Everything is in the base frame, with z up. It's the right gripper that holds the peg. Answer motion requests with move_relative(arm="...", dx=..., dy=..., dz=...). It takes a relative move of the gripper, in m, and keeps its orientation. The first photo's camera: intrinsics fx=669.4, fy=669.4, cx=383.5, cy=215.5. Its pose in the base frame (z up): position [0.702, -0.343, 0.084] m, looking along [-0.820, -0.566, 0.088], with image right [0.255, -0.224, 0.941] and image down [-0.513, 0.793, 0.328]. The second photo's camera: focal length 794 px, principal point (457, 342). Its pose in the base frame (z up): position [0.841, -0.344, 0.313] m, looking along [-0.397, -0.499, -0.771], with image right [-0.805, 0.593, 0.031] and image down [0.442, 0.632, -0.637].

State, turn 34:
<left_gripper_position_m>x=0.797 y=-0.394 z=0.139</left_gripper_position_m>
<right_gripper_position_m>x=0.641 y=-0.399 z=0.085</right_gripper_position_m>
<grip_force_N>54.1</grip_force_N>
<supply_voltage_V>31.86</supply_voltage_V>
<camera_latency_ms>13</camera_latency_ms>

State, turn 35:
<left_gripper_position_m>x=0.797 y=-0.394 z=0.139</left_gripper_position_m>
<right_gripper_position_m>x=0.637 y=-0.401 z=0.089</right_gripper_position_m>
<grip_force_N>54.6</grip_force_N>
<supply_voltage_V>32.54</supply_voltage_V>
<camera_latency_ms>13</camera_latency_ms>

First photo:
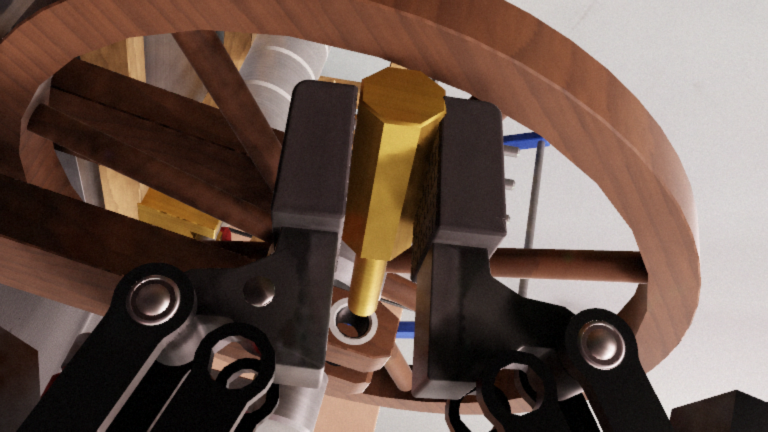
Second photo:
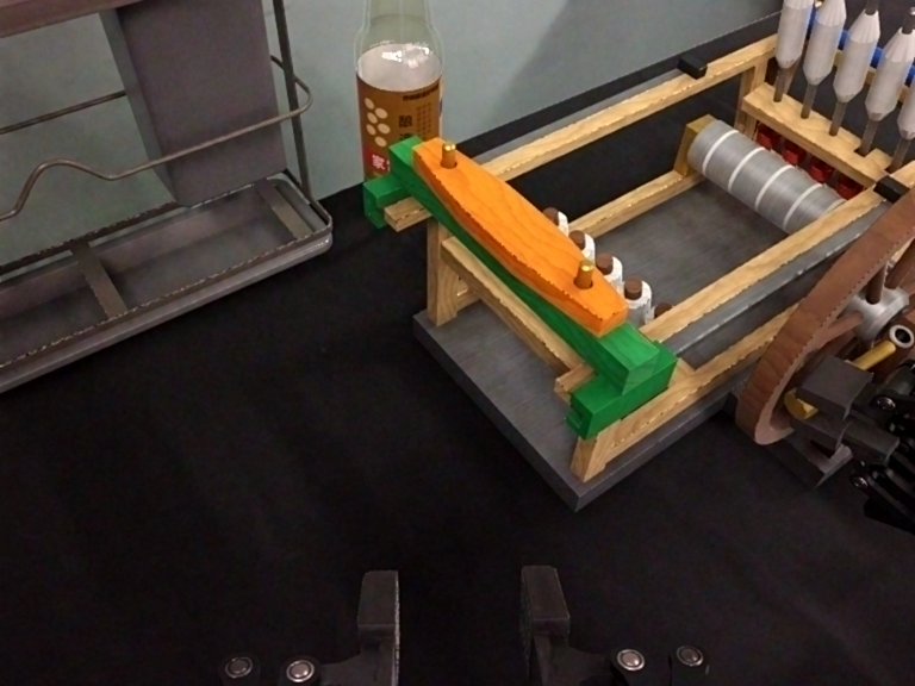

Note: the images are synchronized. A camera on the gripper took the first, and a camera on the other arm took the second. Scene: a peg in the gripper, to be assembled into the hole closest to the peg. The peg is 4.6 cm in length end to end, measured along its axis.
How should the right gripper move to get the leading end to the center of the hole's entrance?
move_relative(arm="right", dx=-0.007, dy=0.000, dz=0.000)
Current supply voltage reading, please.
32.54 V
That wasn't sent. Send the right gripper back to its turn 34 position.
move_relative(arm="right", dx=0.004, dy=0.002, dz=-0.004)
